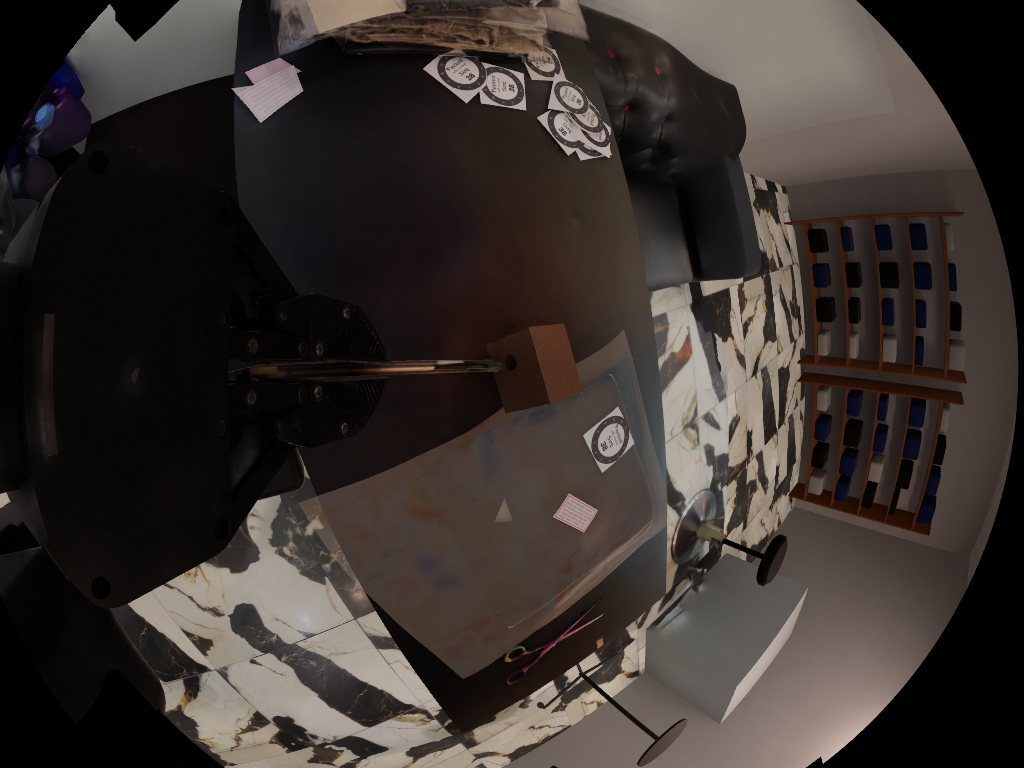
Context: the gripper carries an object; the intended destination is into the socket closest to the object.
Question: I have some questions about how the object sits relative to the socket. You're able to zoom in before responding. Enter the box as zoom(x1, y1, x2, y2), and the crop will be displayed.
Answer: zoom(420, 300, 520, 400)
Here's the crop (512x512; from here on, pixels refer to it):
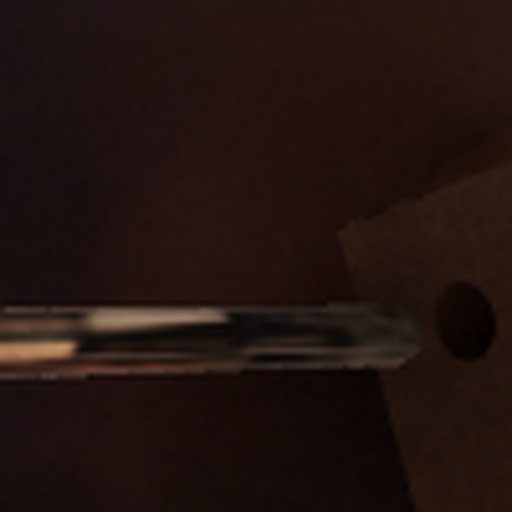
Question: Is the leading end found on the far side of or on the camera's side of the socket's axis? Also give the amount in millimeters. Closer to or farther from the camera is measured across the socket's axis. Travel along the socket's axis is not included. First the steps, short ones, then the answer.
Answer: Leading end at (409, 334), socket at (464, 321)
Gap along the axis ≈ 8.4 mm
Pushed straight in, it lands at (451, 325)
Its miss has a component of 14.3 px away from the camera
Scale that way ≈ 5.46 px/mm
Offset = 14.3 / 5.46 = 2.6 mm
=> 2.6 mm to the far side
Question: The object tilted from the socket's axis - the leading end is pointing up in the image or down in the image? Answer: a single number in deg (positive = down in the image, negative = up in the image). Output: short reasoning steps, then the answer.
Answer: Leading end at (409, 334)
50 mm back along its center line: (79, 342)
If it were straight, that would be at (118, 399)
The difference has a component of 65.1 px up in the image
At about 8.55 px/mm, that's 65.1 / 8.55 = 7.6 mm
Its tail end leans asin(7.6 / 50) = 9° that way, so its leading end points down in the image
=> 9
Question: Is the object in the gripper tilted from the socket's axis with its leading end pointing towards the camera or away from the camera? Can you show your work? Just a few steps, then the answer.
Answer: If it were straight, the object would be seen about 44° from end-on
It's seen about 51° from end-on
Its tail end leans 51 - 44 = 7° away from the camera, so its leading end points towards the camera
=> towards
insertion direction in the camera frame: [0.65, -0.18, 0.74]
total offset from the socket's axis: 2.6 mm
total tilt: 11 degrees
